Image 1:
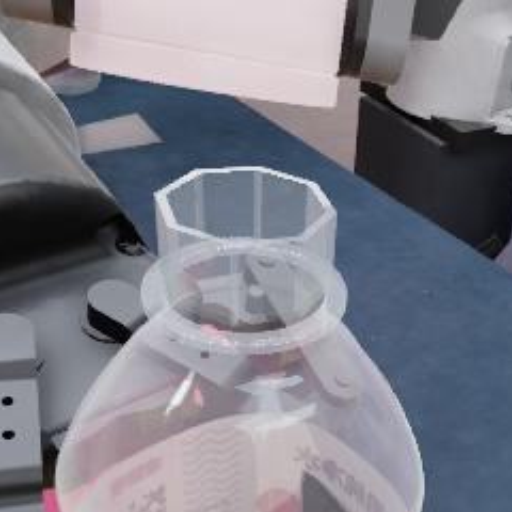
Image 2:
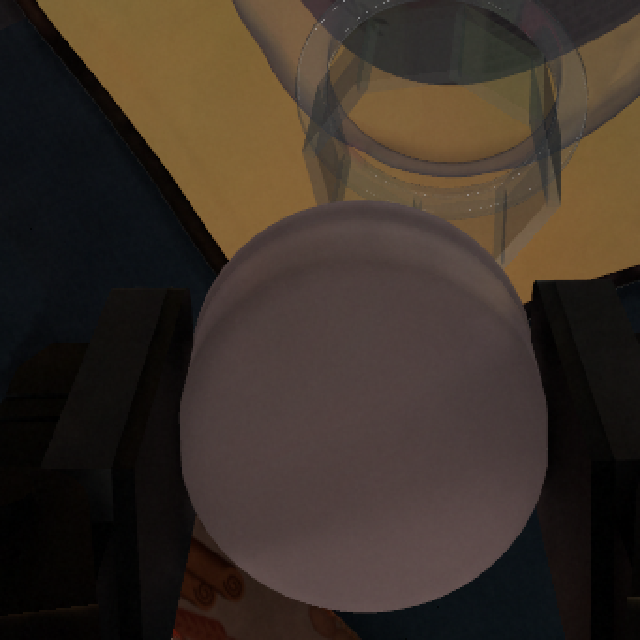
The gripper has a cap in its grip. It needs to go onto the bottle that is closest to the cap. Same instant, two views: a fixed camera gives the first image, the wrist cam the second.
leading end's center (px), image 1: [208, 86]
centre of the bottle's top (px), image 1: [247, 202]
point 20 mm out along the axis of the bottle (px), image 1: [246, 68]
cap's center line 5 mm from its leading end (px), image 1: [211, 44]
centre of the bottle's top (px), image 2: [431, 179]
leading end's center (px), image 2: [362, 363]
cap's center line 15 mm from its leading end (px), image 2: [363, 435]
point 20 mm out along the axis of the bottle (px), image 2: [415, 305]
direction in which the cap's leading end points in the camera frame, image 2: [0.02, -0.18, 0.98]
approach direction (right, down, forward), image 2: [0.13, -0.46, 0.88]
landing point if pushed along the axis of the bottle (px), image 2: [383, 235]
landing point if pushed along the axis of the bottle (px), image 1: [213, 226]
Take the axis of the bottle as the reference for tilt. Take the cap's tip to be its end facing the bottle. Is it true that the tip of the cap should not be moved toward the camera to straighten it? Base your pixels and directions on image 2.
No
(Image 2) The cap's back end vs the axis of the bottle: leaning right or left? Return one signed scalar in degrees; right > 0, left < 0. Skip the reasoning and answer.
+4
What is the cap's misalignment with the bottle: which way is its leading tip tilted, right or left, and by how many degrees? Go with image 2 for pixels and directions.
Left, 4 degrees
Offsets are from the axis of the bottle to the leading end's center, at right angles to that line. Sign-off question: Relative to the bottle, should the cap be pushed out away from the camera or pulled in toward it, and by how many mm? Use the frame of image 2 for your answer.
In toward the camera, 7.9 mm
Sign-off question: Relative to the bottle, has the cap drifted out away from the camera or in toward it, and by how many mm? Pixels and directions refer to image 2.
Out away from the camera, 7.9 mm
